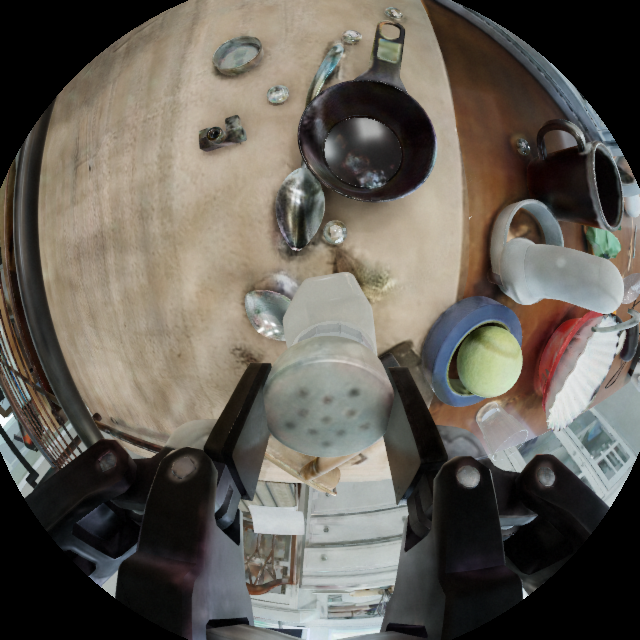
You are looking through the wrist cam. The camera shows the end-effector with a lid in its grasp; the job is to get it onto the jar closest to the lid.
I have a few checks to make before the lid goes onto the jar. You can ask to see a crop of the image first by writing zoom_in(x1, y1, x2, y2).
zoom_in(270, 280, 450, 460)
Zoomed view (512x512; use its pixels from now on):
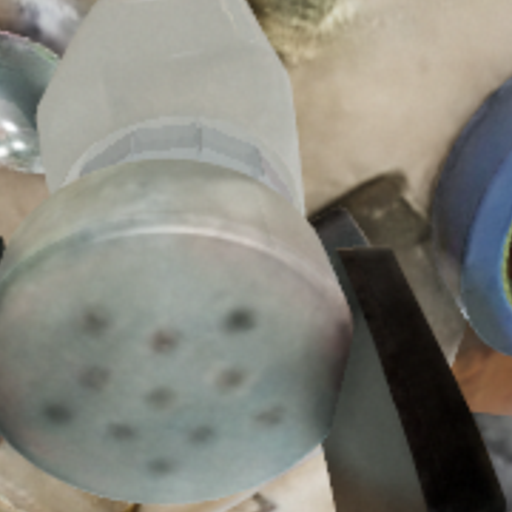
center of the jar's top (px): [179, 260]
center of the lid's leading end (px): [163, 306]
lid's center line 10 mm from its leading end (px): [163, 357]
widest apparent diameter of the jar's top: 244 px
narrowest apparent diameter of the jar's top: 203 px
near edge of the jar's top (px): [178, 146]
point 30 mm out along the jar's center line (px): [183, 413]
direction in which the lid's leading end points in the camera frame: [0.03, -0.31, 0.95]
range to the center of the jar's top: 9.7 cm
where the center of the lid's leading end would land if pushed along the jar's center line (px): [163, 243]

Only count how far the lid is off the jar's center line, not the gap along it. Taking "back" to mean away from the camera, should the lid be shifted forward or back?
back

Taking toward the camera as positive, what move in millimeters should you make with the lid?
-2.8 mm

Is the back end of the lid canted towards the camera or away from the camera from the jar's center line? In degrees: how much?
3° towards

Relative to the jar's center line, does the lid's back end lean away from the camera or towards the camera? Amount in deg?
3° towards

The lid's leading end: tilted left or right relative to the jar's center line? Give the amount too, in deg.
0°
